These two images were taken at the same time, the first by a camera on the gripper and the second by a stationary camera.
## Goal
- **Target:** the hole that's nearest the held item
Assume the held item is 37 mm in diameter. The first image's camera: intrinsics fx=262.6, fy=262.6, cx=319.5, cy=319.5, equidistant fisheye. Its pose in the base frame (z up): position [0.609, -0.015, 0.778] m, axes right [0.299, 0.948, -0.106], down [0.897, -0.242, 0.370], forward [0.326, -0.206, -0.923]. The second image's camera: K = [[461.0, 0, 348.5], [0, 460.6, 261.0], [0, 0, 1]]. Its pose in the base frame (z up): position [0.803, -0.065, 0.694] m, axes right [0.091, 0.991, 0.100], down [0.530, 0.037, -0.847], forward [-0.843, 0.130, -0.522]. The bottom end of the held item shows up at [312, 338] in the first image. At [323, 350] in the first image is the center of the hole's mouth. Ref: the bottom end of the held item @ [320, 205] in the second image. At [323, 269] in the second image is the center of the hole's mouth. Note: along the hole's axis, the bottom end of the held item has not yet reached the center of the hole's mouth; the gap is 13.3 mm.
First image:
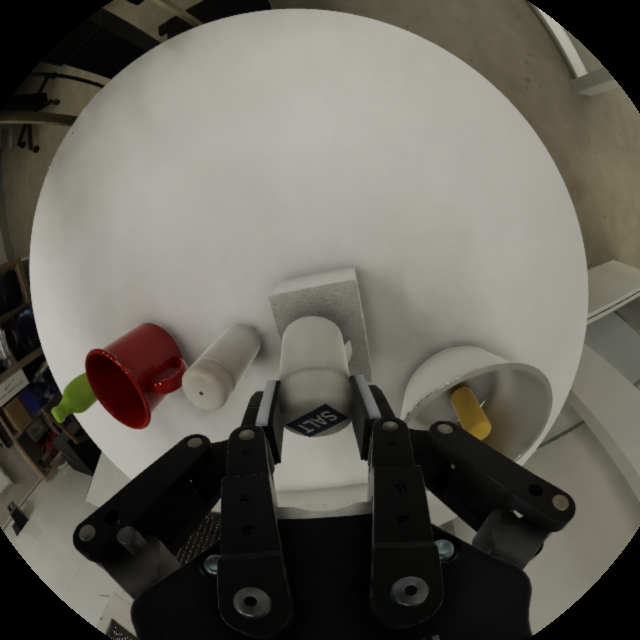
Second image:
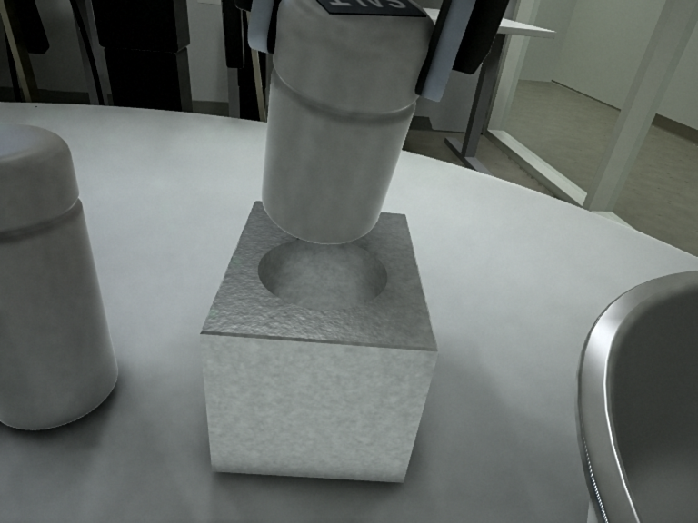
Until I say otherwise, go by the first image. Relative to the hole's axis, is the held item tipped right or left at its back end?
right
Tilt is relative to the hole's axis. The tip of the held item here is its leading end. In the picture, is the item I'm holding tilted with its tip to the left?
Yes
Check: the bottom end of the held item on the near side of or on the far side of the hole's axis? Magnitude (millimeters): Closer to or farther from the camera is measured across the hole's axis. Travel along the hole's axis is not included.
near side, 13.6 mm
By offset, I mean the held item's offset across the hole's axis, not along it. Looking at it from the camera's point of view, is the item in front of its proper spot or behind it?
front
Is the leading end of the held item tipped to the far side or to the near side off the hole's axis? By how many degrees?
near side, 11°
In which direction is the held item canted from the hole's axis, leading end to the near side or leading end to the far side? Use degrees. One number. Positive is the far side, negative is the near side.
-11
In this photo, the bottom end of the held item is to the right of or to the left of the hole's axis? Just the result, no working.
left
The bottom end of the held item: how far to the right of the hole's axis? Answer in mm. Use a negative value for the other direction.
-9.1
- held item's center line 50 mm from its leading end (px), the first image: [315, 404]
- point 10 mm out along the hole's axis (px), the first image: [322, 357]
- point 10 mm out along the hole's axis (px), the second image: [325, 240]
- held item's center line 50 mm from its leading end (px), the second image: [353, 46]
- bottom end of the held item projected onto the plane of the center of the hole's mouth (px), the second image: [317, 242]
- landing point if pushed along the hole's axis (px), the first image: [314, 330]
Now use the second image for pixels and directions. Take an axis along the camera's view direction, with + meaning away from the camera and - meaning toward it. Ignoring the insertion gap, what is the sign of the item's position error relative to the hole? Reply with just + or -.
+
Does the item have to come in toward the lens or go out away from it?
in
